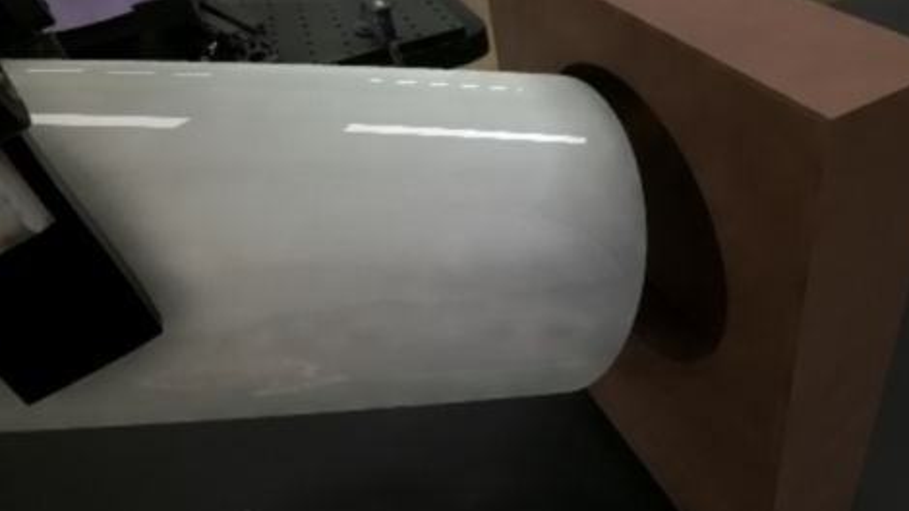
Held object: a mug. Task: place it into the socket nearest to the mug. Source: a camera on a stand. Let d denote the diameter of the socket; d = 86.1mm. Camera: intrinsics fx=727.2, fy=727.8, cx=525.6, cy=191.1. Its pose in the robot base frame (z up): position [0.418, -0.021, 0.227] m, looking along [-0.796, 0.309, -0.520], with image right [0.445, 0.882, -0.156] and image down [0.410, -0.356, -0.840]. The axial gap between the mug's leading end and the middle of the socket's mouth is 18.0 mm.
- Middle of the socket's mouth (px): [621, 216]
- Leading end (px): [550, 232]
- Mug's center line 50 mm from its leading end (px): [373, 236]
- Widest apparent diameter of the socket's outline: 324 px
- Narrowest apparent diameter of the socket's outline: 136 px
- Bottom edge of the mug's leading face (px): [572, 391]
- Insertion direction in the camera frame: [0.88, -0.36, 0.31]
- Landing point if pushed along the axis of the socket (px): [606, 208]
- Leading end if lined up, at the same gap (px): [564, 241]
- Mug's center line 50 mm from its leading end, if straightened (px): [378, 305]
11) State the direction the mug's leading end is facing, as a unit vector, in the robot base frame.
[0.00, 0.92, -0.40]
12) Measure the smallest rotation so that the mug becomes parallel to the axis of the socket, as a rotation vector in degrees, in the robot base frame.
[24, 0, 0]
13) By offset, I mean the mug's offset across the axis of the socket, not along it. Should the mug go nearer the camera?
Yes
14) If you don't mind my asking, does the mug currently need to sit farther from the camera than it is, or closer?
closer
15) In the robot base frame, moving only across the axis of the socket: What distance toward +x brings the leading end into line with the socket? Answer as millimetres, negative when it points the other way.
8.1
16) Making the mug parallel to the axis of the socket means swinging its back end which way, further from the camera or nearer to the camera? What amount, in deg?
Further, 15 degrees
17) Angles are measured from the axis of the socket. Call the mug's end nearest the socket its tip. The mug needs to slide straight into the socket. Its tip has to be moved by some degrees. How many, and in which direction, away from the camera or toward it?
15 degrees, toward the camera.
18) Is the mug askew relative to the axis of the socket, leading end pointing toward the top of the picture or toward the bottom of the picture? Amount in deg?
Down, 18 degrees
